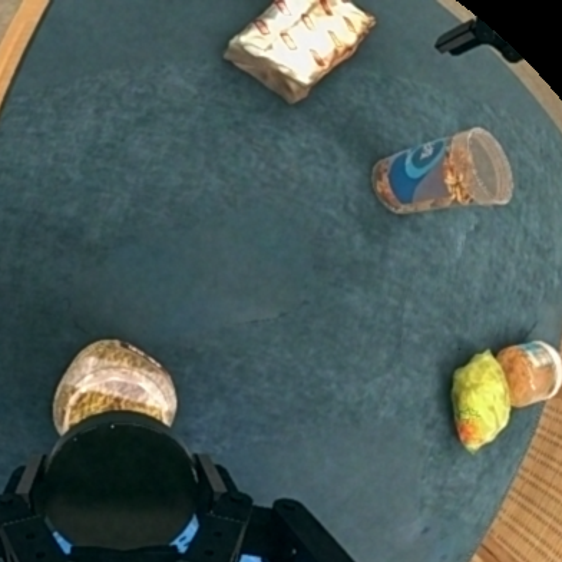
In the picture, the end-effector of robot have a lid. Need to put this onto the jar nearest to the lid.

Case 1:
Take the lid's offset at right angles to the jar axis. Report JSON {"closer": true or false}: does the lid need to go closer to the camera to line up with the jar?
{"closer": true}
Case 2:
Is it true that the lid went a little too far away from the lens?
Yes
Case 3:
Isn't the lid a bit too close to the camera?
No
